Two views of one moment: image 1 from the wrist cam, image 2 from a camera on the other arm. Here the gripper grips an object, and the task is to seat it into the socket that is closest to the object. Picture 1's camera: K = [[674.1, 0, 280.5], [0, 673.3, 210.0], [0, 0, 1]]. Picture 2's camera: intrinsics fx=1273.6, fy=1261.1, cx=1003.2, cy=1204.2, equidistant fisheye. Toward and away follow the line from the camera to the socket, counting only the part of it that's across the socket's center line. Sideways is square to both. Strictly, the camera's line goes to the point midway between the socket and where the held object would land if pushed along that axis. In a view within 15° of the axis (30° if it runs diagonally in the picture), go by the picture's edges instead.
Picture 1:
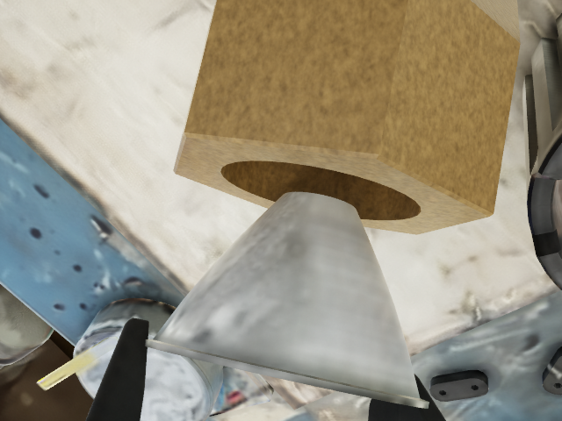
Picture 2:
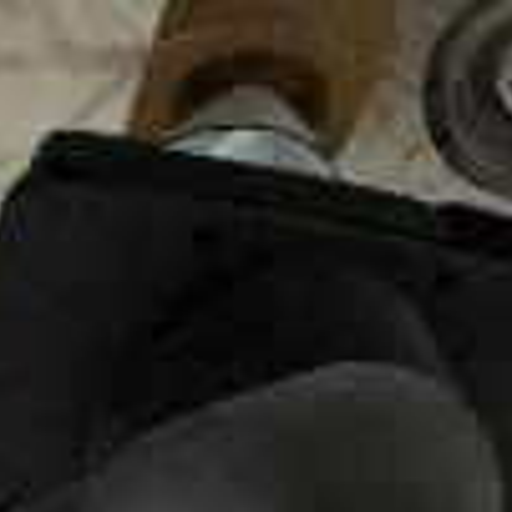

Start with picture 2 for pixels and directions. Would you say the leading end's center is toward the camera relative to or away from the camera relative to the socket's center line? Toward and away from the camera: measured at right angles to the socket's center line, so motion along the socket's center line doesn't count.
toward
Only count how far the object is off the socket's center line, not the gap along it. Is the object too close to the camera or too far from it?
Too close
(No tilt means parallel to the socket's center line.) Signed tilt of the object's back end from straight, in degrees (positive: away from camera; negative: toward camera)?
-2°
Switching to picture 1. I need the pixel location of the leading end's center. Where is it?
(319, 203)
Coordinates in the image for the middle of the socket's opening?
(319, 193)
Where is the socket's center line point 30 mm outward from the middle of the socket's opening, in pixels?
(285, 356)
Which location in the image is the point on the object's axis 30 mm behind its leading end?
(284, 369)
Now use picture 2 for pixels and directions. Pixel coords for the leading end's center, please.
(249, 106)
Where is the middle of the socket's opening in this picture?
(249, 104)
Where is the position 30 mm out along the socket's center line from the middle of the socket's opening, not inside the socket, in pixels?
(228, 198)
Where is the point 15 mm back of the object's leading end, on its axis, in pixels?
(239, 150)
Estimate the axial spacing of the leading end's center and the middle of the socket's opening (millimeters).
2.2 mm
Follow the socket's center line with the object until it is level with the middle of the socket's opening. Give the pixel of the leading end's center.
(251, 99)
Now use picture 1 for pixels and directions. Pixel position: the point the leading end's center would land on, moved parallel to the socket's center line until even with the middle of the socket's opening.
(321, 192)
